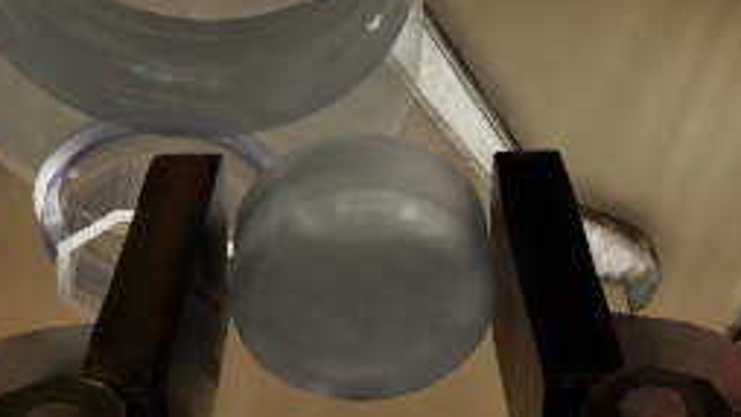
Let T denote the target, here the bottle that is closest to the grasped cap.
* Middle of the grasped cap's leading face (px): [361, 239]
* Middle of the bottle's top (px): [153, 280]
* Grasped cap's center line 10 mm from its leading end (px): [361, 304]
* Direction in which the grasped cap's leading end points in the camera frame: [-0.04, -0.53, 0.85]
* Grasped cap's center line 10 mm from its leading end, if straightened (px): [363, 313]
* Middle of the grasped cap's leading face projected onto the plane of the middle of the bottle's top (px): [361, 216]
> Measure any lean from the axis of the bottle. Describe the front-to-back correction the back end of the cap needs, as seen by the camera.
Leaning away from the camera
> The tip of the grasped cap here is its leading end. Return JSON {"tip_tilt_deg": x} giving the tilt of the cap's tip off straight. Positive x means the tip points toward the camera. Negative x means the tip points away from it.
{"tip_tilt_deg": -6.7}
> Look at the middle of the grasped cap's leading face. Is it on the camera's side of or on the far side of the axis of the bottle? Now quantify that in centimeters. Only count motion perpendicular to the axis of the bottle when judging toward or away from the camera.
Camera's side, 1.1 cm
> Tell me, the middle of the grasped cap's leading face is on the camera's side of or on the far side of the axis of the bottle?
Camera's side
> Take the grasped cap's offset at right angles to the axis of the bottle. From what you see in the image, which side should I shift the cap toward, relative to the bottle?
The left
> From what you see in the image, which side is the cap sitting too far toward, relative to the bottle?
The right
